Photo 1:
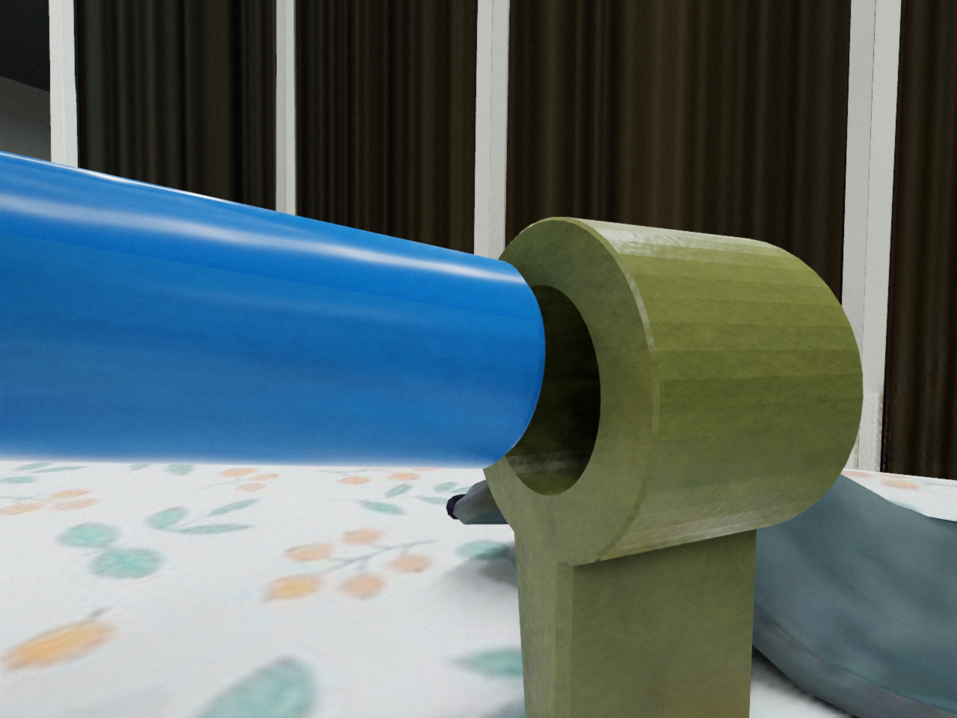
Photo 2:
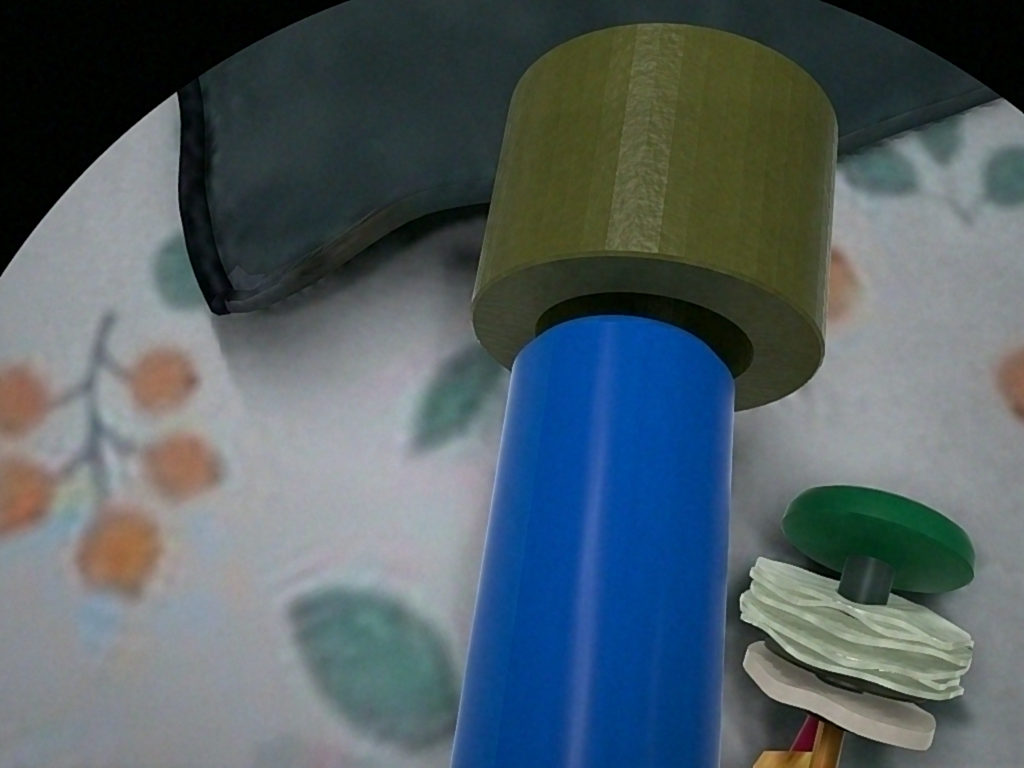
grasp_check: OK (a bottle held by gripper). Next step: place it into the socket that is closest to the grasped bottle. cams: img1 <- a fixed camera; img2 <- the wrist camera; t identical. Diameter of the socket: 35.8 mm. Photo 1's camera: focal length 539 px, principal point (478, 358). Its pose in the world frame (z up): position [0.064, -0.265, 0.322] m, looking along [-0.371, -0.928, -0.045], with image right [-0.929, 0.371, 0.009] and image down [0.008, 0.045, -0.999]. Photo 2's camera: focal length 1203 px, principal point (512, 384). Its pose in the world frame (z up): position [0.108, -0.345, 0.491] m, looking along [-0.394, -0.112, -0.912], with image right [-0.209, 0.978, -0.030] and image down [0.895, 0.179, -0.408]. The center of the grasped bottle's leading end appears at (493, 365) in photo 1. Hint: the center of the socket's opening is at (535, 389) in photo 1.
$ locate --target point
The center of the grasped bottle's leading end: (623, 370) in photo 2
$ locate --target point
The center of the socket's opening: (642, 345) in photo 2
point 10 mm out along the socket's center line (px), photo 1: (483, 391)
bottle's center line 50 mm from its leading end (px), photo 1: (156, 325)
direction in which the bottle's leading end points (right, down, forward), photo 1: [0.89, 0.11, 0.45]
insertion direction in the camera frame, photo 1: [0.91, -0.01, 0.42]
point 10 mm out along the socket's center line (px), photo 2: (635, 401)
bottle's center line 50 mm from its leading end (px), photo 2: (593, 677)
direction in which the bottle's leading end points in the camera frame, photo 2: [0.13, -0.85, 0.51]
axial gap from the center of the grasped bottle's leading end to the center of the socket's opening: 6.8 mm
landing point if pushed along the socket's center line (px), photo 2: (628, 332)
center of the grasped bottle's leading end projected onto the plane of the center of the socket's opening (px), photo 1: (528, 364)
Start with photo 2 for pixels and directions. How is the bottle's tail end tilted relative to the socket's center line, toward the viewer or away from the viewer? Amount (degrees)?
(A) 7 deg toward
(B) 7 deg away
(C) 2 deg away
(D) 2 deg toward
A
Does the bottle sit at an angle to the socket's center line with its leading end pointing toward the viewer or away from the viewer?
away
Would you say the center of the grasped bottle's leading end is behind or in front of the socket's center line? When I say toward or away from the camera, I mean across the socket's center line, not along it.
in front
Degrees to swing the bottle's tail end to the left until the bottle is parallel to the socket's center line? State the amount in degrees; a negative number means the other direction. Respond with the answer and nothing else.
2
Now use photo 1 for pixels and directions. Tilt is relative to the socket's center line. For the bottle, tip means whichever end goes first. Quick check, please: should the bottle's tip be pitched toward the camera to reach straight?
Yes
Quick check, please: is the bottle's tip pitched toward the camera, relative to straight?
No
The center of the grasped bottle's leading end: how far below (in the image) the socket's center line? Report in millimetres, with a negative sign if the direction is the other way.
-4.3
